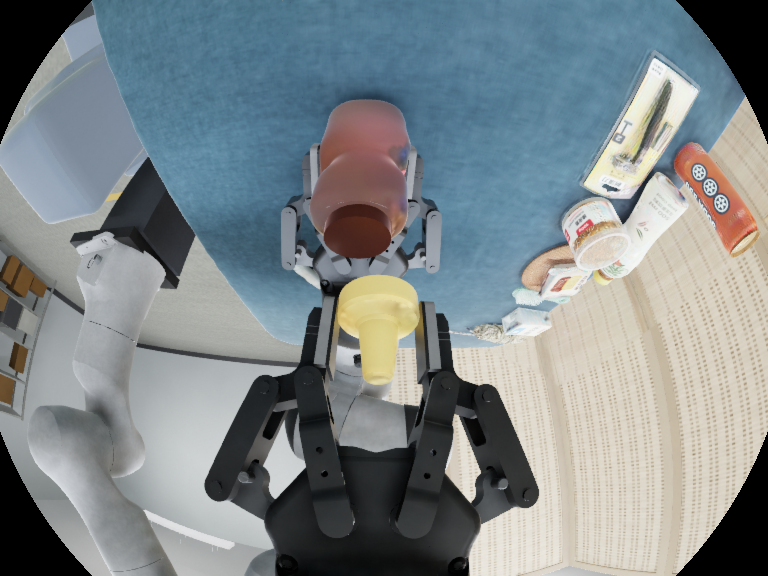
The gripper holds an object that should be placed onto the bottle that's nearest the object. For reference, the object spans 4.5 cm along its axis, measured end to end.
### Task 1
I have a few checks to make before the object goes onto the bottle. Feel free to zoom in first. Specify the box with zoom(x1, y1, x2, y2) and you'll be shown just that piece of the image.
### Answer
zoom(240, 170, 530, 460)
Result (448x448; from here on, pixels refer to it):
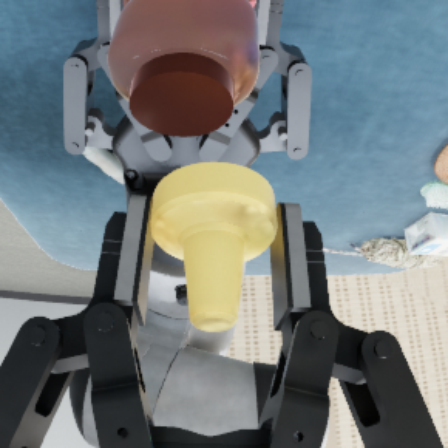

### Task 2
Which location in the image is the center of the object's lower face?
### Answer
x=214, y=201

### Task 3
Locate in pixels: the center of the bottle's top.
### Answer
x=181, y=107

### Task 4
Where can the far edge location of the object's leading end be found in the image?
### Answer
x=211, y=234

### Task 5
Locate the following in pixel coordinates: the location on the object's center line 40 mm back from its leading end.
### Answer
x=212, y=311

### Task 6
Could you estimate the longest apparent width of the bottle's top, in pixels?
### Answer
104 px

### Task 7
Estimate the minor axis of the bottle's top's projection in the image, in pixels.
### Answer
64 px

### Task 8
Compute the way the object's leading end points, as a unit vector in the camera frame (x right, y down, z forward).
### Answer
[0.00, -0.78, 0.63]

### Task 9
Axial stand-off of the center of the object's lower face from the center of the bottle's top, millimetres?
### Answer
29 mm

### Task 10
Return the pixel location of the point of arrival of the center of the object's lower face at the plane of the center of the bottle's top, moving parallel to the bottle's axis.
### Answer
x=214, y=132

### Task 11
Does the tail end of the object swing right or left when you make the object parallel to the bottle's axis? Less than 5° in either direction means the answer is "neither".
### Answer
neither

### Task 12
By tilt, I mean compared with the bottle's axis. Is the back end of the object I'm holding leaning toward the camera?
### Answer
Yes.

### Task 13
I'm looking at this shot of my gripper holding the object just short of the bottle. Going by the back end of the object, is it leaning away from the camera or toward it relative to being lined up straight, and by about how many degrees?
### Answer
Toward the camera, 10°

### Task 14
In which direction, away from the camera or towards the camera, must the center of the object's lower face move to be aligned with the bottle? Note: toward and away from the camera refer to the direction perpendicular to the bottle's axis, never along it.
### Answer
towards

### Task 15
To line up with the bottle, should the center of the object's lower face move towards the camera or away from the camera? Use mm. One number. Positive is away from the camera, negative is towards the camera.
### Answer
-15
